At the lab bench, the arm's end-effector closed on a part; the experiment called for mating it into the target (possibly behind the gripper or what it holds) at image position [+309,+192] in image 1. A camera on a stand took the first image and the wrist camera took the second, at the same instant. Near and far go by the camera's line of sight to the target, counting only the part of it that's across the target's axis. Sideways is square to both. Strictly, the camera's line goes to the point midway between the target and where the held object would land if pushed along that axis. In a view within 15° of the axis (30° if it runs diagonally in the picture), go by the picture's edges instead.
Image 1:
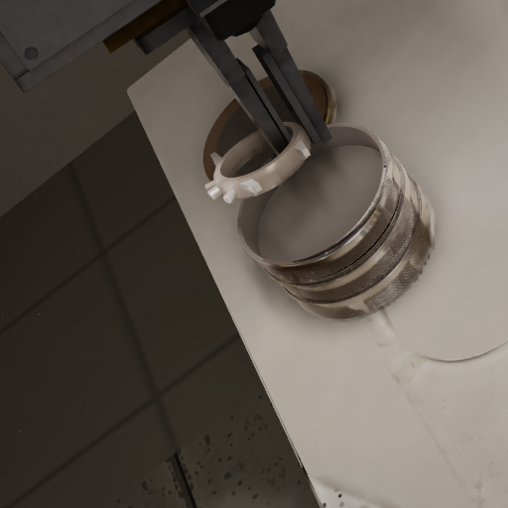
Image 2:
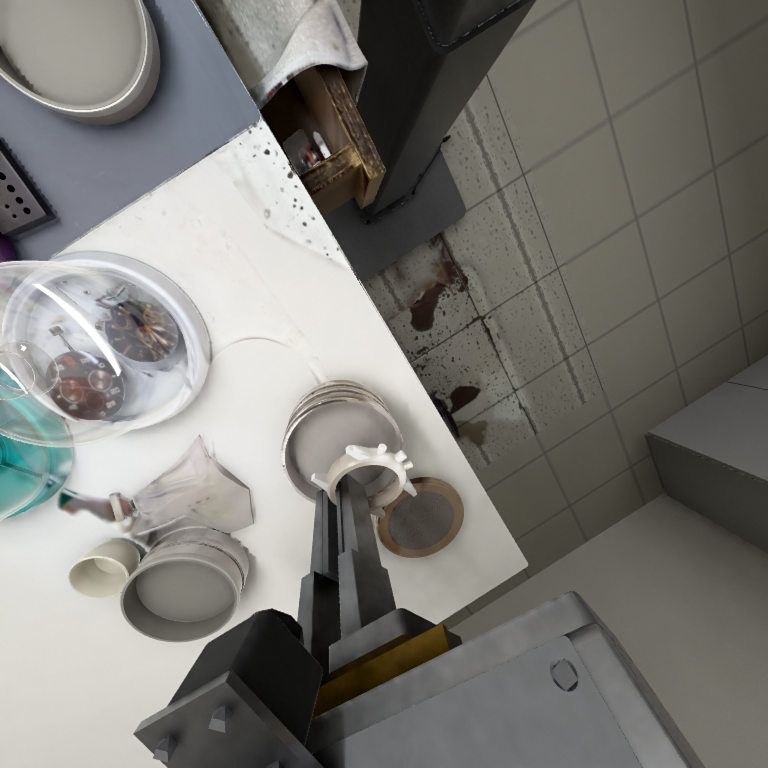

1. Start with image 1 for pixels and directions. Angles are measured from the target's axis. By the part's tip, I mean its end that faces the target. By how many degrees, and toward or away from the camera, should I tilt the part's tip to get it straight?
14.8 degrees, away from the camera.
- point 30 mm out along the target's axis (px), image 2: [346, 487]
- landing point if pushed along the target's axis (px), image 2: [362, 459]
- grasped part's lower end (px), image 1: [267, 169]
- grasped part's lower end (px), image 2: [365, 474]
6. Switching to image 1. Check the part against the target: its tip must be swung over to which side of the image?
Right
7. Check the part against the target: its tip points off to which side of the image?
Left
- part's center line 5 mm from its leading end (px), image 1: [261, 159]
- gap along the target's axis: 16 mm
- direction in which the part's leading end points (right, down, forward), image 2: [-0.19, -0.53, 0.83]
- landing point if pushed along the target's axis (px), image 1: [288, 192]
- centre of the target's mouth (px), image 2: [344, 456]
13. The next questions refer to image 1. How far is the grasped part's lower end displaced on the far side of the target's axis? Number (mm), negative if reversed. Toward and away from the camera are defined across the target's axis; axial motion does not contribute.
9
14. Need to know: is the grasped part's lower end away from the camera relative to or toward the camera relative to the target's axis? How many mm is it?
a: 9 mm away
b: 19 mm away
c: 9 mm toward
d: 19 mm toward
a
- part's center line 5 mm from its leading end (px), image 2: [366, 481]
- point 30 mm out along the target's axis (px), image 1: [269, 146]
